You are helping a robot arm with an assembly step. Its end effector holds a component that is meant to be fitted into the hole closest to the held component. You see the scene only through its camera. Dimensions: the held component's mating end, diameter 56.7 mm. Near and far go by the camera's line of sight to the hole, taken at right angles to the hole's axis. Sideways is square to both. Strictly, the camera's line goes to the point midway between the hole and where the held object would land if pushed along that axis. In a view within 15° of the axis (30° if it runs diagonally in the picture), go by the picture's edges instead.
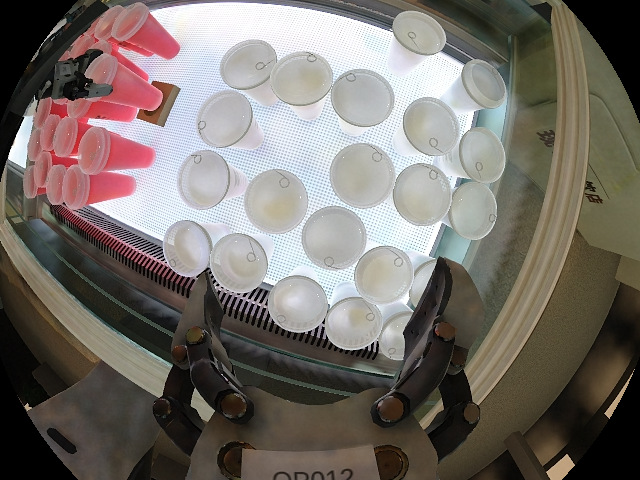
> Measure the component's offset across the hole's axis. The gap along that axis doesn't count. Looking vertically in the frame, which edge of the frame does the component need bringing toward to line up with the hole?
The bottom edge
